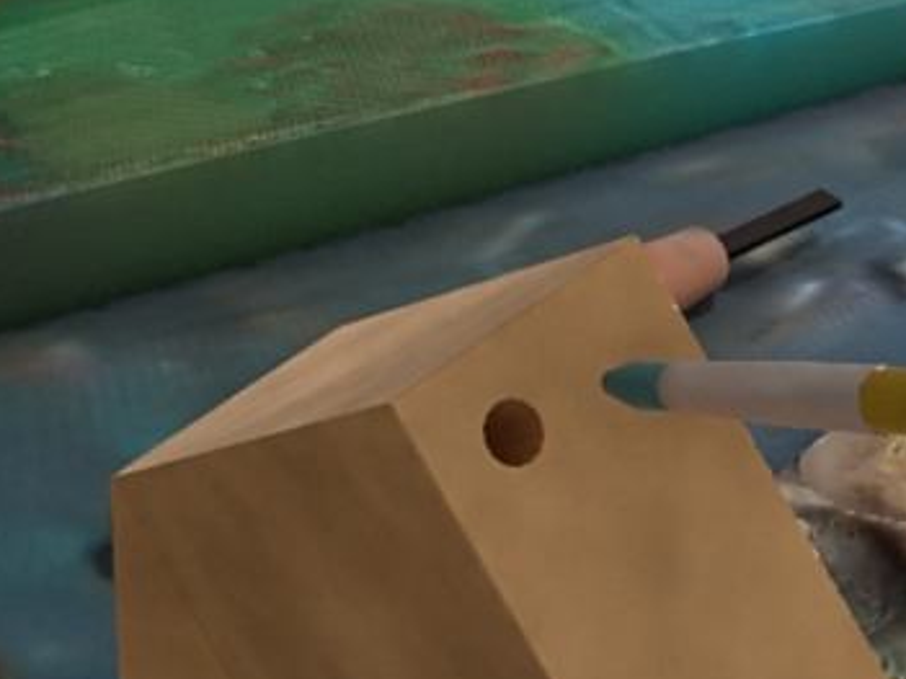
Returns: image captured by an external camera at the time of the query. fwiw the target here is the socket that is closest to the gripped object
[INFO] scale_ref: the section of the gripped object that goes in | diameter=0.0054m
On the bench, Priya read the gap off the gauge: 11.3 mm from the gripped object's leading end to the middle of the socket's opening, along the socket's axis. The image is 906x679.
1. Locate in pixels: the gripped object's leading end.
(609, 382)
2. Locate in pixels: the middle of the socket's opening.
(513, 432)
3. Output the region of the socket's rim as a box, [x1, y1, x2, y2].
[483, 398, 543, 467]
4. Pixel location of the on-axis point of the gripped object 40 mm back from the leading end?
(858, 399)
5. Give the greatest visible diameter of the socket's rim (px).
70 px
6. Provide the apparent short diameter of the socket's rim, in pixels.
60 px
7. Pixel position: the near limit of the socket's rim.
(483, 440)
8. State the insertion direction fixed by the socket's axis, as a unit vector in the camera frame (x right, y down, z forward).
[-0.49, 0.18, 0.85]
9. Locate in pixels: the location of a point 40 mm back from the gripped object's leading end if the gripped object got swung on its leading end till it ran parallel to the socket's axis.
(859, 318)
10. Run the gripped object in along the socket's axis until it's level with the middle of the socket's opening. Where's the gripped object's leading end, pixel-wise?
(547, 397)
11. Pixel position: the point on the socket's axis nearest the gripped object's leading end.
(575, 417)
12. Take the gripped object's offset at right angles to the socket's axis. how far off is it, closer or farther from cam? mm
farther, 4.2 mm
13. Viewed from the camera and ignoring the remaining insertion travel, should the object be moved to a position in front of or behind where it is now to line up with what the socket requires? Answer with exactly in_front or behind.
in_front
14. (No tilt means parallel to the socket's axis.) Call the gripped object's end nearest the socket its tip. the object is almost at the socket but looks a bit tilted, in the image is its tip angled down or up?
its tip is angled up.
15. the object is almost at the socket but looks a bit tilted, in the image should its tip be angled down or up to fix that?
its tip should be angled down.
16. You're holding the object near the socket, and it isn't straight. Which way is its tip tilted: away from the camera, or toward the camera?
away
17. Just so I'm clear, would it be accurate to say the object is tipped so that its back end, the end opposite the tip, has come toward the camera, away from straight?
Yes
